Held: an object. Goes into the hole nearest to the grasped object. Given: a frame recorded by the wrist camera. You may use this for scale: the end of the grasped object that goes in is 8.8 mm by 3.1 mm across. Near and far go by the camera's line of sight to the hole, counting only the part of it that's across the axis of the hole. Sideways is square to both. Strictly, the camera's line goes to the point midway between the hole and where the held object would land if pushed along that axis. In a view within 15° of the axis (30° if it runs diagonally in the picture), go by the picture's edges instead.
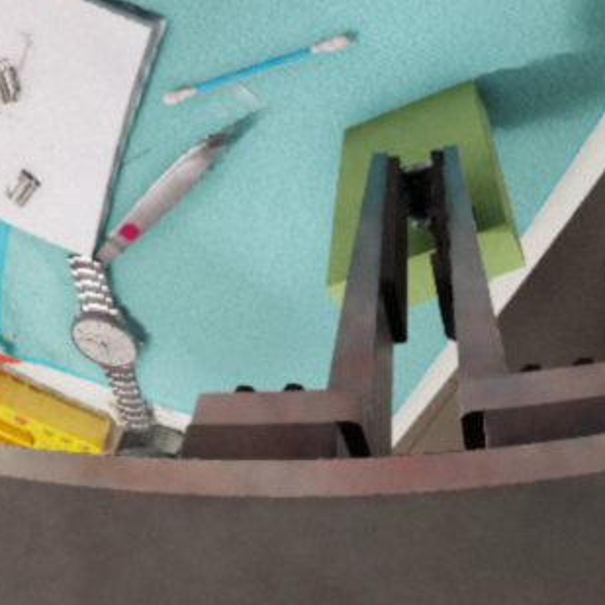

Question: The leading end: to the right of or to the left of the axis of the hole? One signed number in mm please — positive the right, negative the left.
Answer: -5.5
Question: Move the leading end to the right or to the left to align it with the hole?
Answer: Right
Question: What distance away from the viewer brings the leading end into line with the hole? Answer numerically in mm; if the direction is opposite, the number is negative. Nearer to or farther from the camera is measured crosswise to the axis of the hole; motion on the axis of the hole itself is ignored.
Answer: -3.2
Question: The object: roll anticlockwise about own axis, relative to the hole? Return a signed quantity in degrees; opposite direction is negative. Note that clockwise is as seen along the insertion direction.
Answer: 4
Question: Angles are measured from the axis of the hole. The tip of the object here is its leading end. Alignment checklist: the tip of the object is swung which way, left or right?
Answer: left
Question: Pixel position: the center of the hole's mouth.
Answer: x=450, y=224
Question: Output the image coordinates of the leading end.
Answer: x=426, y=223
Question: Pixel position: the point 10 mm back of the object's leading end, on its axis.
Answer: x=418, y=194
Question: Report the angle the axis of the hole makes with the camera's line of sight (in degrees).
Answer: 54
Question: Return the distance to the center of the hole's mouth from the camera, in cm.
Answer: 17.0 cm
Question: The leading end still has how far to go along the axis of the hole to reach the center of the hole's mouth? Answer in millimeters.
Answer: 1.5 mm
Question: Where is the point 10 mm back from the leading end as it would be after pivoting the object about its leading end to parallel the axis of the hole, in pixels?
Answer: x=411, y=195
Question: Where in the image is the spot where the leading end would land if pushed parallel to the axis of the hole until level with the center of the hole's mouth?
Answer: x=429, y=227
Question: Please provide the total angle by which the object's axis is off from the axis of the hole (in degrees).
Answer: 10
